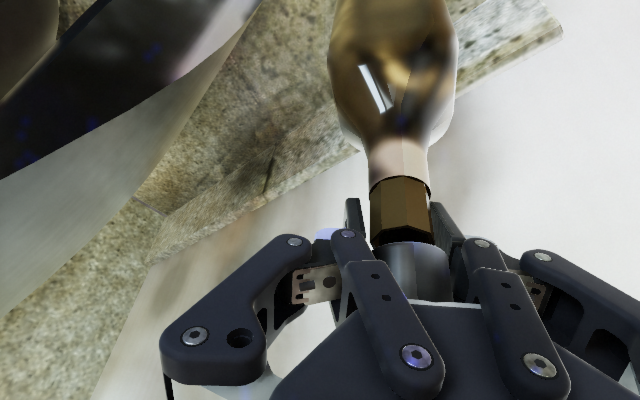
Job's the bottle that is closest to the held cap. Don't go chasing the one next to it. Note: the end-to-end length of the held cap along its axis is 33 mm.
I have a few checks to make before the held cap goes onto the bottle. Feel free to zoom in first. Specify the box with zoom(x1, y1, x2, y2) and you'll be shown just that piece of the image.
zoom(350, 180, 480, 310)
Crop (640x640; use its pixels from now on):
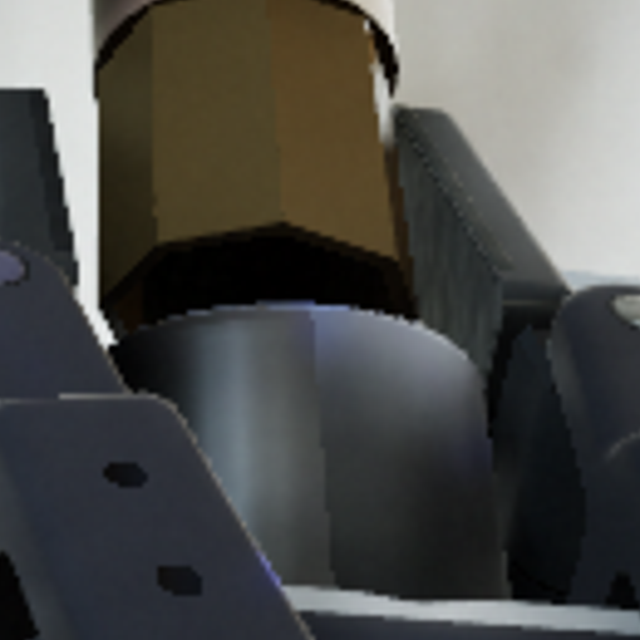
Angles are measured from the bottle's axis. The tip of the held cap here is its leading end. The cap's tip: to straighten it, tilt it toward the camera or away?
Away, by 9°.
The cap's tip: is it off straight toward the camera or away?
Toward, by 9°.
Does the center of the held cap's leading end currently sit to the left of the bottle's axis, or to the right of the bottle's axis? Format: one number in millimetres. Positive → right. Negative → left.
0.9
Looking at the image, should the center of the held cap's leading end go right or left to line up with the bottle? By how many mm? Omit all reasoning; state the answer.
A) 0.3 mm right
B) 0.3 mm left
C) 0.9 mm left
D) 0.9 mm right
C
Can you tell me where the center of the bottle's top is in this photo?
x=257, y=318
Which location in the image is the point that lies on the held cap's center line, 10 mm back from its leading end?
x=281, y=503
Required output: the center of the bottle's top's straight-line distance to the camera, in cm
14.6 cm
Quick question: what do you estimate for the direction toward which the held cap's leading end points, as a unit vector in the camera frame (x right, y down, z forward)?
[0.07, -0.85, 0.53]
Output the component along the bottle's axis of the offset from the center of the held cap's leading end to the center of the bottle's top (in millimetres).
5.5 mm
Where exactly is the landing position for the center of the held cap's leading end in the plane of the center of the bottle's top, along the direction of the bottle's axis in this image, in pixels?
x=269, y=321
